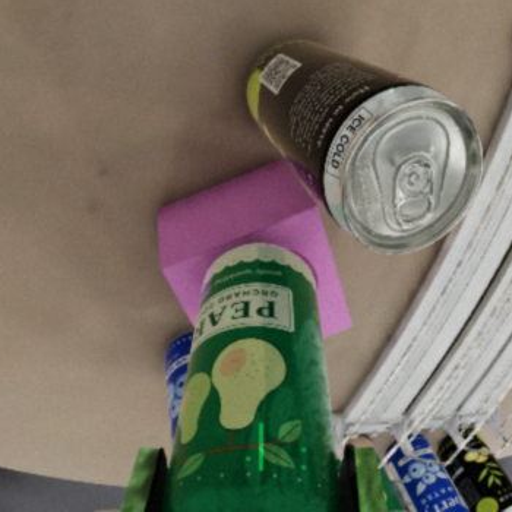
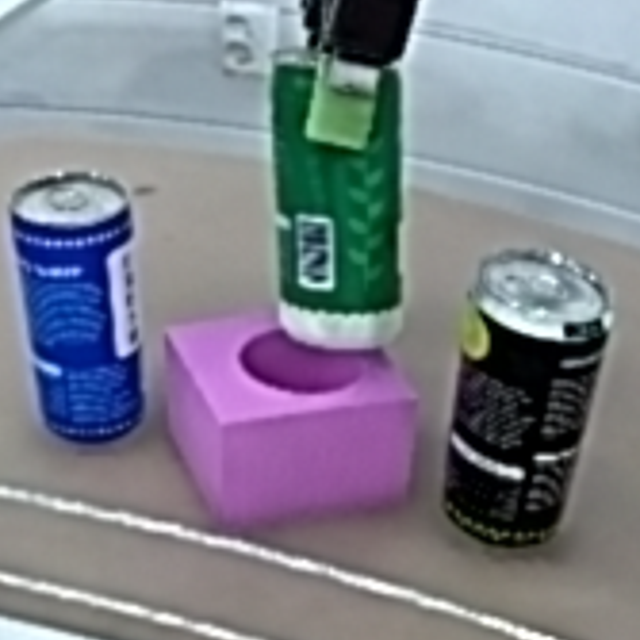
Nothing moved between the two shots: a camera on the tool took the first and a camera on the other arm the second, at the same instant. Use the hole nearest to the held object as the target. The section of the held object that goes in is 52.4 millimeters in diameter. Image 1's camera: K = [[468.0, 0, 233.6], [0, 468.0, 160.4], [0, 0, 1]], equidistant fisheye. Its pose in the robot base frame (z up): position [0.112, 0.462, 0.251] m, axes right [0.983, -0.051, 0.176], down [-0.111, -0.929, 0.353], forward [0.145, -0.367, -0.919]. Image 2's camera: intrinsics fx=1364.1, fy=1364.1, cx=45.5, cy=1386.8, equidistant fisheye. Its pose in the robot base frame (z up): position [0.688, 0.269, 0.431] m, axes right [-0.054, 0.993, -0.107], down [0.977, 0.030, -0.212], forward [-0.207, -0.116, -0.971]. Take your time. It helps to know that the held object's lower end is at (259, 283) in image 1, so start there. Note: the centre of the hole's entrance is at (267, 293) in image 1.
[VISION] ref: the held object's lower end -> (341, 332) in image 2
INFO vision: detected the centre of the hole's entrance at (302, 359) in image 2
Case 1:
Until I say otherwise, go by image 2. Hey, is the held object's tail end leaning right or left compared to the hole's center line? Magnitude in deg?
left, 2.9°
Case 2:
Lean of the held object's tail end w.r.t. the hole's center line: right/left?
left
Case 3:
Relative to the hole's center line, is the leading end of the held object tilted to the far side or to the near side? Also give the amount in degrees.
near side, 13.4°
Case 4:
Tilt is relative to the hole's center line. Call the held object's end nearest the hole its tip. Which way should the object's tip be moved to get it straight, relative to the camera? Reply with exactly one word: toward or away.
away
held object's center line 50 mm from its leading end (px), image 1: (257, 360)
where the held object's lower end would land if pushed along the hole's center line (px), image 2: (340, 353)
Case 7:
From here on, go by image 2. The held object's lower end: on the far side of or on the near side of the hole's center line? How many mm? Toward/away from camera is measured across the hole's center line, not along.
far side, 8 mm
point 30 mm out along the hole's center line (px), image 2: (304, 306)
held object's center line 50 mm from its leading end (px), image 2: (340, 230)
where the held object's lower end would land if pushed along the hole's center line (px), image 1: (254, 269)
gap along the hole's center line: 12 mm
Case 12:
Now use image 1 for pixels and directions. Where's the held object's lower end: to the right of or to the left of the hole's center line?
left
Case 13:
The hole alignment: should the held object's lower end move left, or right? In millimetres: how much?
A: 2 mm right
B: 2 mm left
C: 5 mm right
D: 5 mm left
A
